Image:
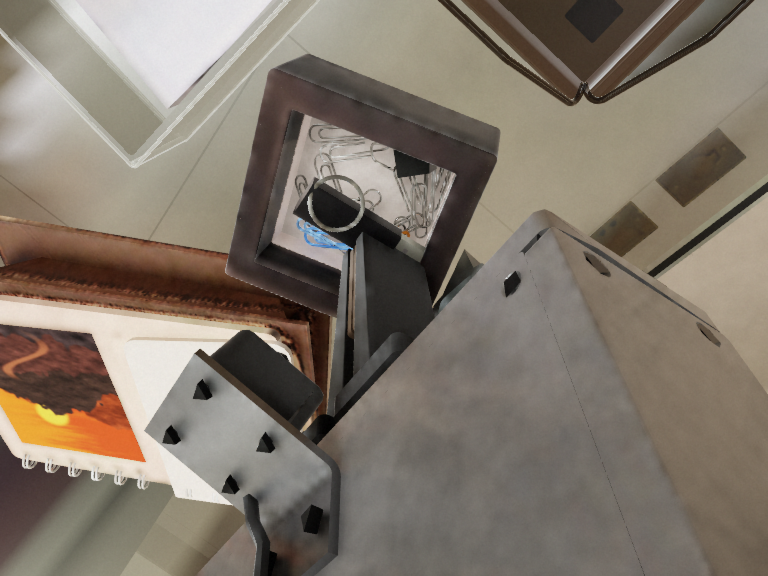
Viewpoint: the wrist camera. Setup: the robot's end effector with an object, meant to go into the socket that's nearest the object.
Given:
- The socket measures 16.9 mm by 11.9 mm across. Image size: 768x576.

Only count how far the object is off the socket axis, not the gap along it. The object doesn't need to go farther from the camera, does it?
No, it doesn't.
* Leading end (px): (416, 262)
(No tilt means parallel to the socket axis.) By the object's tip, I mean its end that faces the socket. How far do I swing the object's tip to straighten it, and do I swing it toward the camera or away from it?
8.1°, toward the camera
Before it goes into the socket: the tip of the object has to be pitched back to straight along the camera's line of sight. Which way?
Toward the lens
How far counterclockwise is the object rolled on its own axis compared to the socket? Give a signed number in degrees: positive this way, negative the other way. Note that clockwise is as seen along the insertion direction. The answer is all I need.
-0.2
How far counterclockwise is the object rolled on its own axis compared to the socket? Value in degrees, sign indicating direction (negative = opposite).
-0.2
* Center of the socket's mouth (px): (454, 294)
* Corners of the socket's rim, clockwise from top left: (440, 300), (472, 272), (470, 288), (436, 316)
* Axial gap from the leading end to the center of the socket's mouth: 17.4 mm
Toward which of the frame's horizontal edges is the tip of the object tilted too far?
Toward the top edge
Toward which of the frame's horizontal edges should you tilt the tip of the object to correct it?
Toward the bottom edge
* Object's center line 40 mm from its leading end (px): (321, 205)
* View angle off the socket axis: 74.4°
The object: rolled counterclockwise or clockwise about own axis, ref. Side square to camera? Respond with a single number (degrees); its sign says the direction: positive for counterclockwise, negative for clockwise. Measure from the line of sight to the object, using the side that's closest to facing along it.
-28.2
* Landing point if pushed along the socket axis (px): (451, 293)
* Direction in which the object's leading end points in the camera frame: [0.83, 0.47, 0.30]
